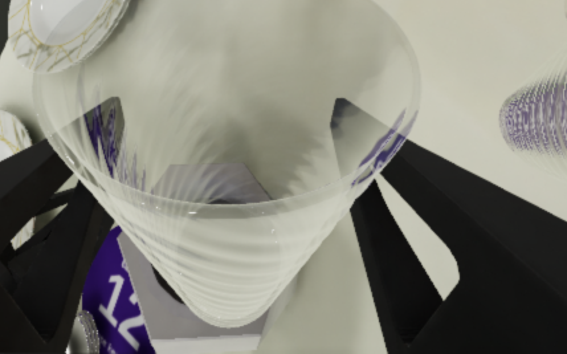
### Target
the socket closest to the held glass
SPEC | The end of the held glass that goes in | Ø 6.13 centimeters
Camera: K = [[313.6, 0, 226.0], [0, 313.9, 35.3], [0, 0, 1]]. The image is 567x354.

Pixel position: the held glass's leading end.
(228, 255)
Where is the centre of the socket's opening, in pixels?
(206, 234)
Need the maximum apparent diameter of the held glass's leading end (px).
128
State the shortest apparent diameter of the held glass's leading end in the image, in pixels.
108
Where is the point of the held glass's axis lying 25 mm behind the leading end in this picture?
(228, 236)
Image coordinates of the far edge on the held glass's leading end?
(227, 199)
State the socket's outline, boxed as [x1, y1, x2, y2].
[148, 179, 263, 307]
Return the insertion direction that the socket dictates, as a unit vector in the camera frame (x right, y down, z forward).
[-0.02, 0.80, 0.60]
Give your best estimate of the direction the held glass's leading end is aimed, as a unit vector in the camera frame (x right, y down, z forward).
[0.01, 0.79, 0.61]
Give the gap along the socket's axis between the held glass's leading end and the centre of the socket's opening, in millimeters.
7
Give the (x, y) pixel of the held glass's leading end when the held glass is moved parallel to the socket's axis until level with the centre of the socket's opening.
(228, 260)
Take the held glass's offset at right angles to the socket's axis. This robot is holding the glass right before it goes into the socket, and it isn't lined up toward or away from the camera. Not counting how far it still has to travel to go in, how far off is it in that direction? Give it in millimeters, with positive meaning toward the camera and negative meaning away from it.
+13 mm
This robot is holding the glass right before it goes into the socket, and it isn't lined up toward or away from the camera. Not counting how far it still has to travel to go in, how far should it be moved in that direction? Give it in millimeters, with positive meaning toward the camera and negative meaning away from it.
-13 mm
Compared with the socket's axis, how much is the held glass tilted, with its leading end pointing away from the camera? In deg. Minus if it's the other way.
1
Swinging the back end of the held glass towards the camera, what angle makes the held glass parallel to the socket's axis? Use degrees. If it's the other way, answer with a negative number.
-1
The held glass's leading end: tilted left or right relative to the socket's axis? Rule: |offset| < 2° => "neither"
neither
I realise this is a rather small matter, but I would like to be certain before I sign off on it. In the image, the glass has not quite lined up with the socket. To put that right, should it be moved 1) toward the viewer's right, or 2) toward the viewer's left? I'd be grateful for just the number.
2
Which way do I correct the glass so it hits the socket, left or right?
left
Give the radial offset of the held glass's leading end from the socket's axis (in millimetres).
18
